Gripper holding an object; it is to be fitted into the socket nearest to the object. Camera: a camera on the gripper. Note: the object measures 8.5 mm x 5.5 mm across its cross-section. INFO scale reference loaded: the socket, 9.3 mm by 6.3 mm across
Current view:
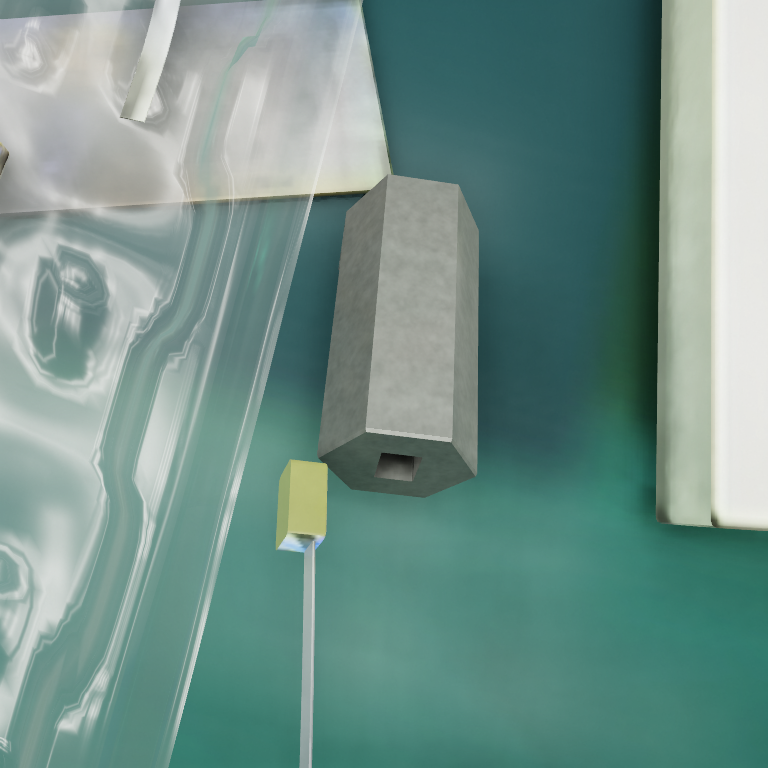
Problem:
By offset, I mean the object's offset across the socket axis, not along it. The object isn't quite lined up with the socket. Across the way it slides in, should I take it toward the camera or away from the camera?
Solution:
away
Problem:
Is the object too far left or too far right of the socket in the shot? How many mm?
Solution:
Left, 14.3 mm
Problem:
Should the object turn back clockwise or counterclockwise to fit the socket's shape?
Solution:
counterclockwise
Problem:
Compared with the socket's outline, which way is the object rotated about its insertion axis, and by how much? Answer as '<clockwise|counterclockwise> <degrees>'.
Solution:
clockwise 11
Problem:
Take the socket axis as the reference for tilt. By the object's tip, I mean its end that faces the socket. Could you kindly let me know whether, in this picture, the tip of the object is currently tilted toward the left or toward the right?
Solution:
The tip is tilted toward the left.
